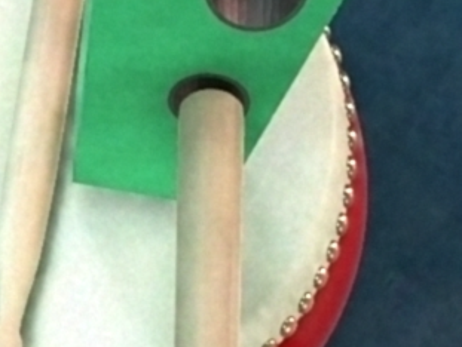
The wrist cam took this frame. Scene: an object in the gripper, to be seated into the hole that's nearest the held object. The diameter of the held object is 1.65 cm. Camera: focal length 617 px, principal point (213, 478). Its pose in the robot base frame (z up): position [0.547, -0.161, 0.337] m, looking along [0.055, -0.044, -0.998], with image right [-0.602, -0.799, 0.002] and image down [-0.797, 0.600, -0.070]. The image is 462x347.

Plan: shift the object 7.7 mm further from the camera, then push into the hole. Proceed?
No. Swing the object's rear end 6° nearer to the camera, pivoting on its leading end. Then make that move, and push it straight in.
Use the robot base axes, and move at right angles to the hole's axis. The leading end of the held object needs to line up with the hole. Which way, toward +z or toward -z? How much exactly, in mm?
-z, 7.7 mm
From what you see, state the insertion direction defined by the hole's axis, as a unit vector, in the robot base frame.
[0.78, -0.62, 0.00]
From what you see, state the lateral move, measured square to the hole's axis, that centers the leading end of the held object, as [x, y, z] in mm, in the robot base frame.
[0.5, 0.7, -7.7]
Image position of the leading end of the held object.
(211, 102)
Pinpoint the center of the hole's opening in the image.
(208, 103)
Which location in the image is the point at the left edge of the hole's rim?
(172, 101)
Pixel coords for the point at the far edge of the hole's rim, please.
(208, 126)
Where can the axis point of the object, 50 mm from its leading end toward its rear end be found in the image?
(207, 301)
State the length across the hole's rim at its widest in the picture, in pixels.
72 px
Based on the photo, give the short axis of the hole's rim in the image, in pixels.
49 px
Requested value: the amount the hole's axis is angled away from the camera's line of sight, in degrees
55°
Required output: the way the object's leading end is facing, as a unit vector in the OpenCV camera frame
[0.02, -1.00, -0.03]
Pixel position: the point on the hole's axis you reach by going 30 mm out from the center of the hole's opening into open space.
(206, 212)
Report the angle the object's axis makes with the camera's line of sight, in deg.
60°
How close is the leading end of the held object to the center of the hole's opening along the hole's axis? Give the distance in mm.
5.2 mm
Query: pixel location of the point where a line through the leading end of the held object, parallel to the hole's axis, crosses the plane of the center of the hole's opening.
(212, 82)
